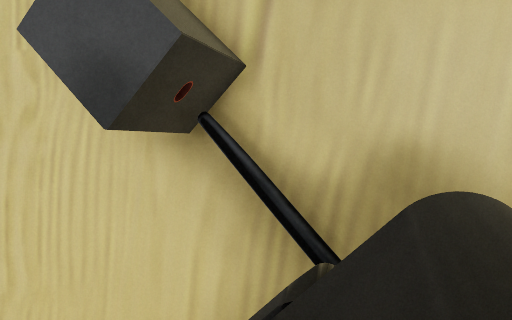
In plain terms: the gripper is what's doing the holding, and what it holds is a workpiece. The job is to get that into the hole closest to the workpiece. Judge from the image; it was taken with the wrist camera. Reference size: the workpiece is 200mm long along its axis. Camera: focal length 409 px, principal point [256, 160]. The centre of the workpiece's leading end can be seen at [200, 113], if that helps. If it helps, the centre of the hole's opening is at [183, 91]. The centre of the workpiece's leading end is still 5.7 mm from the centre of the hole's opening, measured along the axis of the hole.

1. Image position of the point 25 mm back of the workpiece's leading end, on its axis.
[249, 172]

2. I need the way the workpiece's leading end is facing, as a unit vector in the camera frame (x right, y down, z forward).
[-0.63, -0.74, 0.22]

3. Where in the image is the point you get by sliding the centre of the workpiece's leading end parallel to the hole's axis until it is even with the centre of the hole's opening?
[188, 101]

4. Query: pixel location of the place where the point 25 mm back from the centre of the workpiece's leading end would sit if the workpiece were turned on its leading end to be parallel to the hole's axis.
[253, 169]

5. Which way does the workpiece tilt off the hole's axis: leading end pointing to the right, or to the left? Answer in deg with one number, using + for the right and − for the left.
3

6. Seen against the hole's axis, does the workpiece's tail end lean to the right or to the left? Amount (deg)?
Left, 3 deg

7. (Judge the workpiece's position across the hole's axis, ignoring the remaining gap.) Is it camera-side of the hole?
No.

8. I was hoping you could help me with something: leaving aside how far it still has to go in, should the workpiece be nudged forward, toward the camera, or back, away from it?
forward

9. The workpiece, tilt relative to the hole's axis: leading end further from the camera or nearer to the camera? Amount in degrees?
Further, 1 deg

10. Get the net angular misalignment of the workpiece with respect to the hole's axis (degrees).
3 deg
